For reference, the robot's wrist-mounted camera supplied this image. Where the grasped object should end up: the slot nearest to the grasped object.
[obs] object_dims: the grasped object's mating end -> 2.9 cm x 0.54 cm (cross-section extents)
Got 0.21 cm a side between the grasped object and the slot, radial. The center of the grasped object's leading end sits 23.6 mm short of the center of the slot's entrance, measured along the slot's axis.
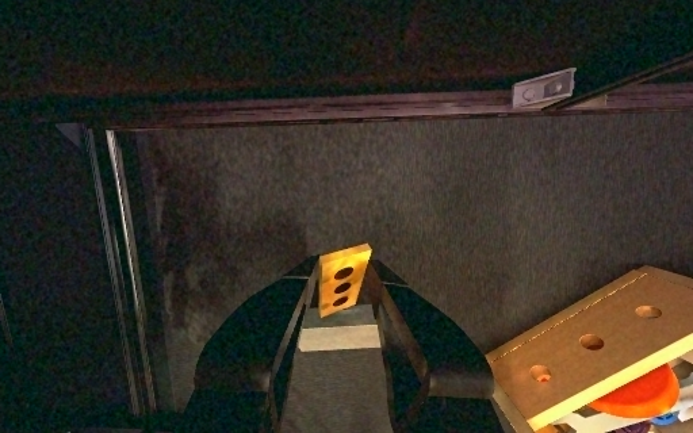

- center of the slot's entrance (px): (341, 315)
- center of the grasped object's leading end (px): (337, 307)
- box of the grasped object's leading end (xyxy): [318, 298, 355, 317]
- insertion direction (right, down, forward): [0.09, 0.75, 0.66]
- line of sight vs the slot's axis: 26 degrees
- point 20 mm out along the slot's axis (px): (339, 303)
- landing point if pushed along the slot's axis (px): (340, 321)
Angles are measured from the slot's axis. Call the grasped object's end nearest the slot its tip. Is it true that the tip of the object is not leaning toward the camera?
Yes
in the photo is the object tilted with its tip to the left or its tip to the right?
left
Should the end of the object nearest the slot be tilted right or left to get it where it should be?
right
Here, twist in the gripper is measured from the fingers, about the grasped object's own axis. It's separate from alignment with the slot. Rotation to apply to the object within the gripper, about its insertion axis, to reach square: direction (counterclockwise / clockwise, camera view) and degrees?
clockwise, 26°
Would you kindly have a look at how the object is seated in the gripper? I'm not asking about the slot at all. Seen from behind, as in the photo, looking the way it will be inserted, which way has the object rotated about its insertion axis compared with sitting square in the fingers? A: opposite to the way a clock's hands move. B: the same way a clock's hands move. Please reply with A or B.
A
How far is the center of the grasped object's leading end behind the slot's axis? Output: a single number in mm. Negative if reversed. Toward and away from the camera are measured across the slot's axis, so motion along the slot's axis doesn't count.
-5
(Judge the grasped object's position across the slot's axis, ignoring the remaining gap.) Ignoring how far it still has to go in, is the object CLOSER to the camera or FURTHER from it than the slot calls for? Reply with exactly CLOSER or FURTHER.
CLOSER
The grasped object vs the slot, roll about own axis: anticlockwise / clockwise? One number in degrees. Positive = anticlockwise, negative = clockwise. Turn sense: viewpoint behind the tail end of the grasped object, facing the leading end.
23
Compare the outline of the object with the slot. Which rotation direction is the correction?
Clockwise
